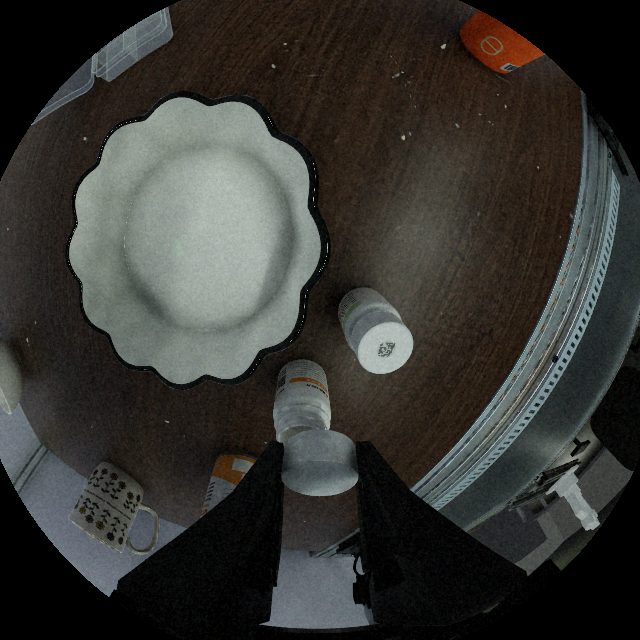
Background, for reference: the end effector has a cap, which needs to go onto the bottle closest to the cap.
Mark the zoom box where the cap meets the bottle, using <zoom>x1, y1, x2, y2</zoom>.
<zoom>230, 340, 400, 510</zoom>
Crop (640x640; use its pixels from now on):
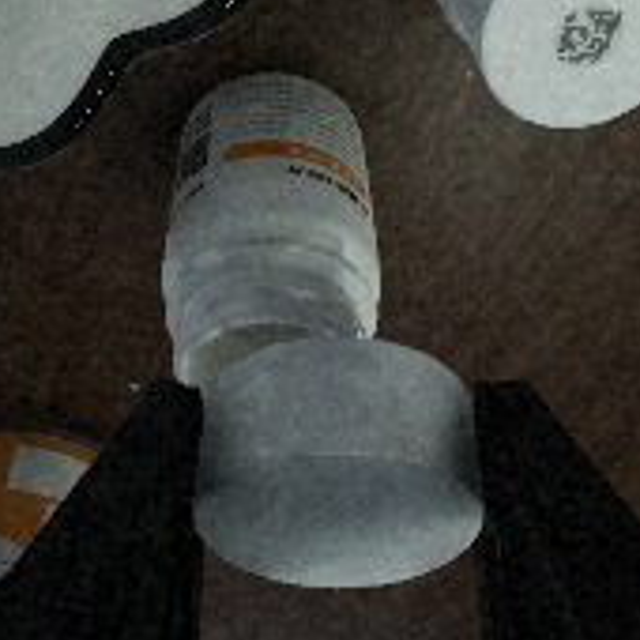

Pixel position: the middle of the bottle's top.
[271, 379]

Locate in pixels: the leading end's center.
[338, 419]

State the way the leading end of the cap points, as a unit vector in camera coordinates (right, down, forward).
[0.00, -0.38, 0.93]

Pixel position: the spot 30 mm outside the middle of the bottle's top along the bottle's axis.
[273, 573]

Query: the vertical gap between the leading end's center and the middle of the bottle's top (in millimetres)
16.8 mm

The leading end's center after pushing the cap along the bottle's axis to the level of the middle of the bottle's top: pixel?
[330, 313]

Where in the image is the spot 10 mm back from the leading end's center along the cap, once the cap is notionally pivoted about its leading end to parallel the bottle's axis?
[343, 492]

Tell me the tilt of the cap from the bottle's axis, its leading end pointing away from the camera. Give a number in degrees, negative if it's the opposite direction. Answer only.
0

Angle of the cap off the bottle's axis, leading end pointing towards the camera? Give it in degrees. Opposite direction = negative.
0

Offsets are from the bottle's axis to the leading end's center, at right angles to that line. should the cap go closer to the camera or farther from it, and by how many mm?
farther from the camera, 12.8 mm
